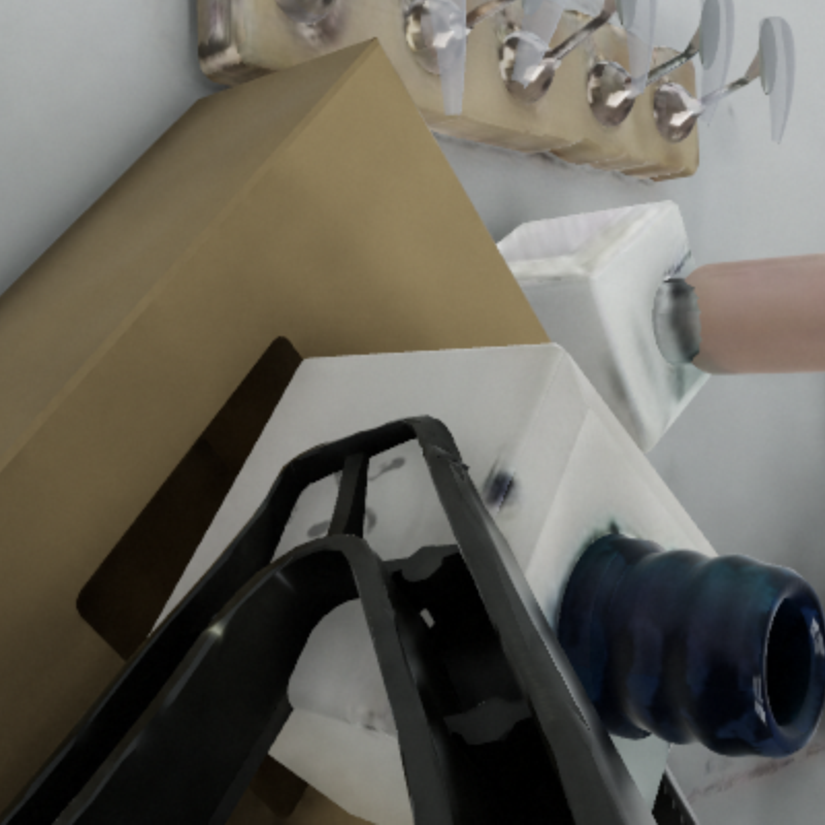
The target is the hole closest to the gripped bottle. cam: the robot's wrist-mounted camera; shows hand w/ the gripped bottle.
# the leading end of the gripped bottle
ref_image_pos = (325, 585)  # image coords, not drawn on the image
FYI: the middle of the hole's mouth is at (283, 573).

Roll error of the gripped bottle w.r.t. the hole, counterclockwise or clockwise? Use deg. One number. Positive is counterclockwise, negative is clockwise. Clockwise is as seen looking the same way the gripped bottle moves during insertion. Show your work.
Across its leading end, its midline runs from (249, 743) to (391, 449)
Matched to the hole, that would run from (235, 730) to (402, 463)
So it's rolled about 8° counterclockwise
Answer: 8

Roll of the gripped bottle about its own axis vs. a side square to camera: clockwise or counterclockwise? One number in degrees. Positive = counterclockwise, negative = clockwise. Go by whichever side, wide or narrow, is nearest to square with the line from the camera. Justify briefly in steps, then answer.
Across its leading end, its midline runs from (249, 743) to (391, 449)
Square to the camera, that would run from (299, 760) to (350, 423)
So it's rolled about 24° clockwise
Answer: -24

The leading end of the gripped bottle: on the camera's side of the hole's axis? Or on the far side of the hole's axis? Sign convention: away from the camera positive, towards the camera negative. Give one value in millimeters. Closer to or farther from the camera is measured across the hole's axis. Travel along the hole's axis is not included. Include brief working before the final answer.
Leading end at (325, 585), hole at (283, 573)
Gap along the axis ≈ 3.1 mm
Pushed straight in, it lands at (302, 582)
Its miss has a component of 19.6 px away from the camera
Scale that way ≈ 8.02 px/mm
Offset = 19.6 / 8.02 = 2.4 mm
Answer: 2.4

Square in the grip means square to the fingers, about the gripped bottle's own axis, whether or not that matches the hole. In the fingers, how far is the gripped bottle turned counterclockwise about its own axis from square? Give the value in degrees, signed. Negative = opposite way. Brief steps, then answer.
Across its leading end, its midline runs from (249, 743) to (391, 449)
Square in the fingers, that would run from (236, 731) to (401, 461)
So it's rolled about 7° counterclockwise
Answer: 7
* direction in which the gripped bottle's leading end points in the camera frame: [-0.68, 0.06, 0.73]
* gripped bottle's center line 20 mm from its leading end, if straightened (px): (511, 616)
